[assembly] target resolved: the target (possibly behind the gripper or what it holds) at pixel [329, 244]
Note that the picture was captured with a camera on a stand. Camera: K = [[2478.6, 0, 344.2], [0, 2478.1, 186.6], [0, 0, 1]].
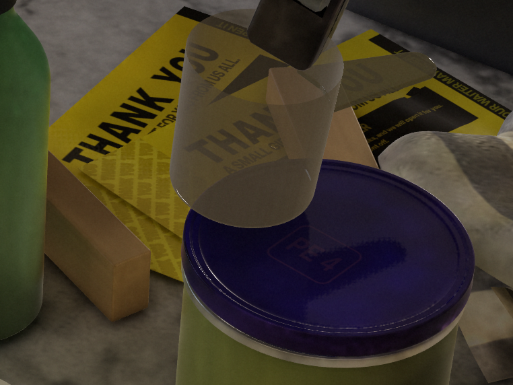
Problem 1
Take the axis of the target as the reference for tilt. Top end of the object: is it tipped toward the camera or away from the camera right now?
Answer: toward

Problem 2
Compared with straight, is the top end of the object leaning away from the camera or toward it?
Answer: Toward

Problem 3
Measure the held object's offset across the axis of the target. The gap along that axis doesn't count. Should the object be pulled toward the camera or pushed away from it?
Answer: pulled

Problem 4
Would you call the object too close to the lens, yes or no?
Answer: No

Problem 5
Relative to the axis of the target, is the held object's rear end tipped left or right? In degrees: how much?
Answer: right, 3 degrees

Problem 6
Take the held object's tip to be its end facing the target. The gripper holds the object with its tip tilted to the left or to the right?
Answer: The tip is tilted to the left.

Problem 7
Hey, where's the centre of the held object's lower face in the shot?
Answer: (241, 183)

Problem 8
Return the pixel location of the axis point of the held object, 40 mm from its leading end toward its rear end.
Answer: (261, 76)

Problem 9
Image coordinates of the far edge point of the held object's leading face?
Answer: (247, 140)

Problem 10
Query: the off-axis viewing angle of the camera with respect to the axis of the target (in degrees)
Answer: 54 degrees

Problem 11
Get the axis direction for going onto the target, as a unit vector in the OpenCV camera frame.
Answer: [-0.11, 0.81, 0.57]

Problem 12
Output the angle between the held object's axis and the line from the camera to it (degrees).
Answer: 52 degrees

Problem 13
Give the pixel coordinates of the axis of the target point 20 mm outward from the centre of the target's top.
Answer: (337, 189)

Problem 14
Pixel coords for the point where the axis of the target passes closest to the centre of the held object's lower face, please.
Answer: (332, 227)

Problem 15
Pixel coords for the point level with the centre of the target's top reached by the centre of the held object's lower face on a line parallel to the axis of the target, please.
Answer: (239, 201)

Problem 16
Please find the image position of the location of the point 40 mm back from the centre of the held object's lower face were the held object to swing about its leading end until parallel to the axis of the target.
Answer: (253, 71)
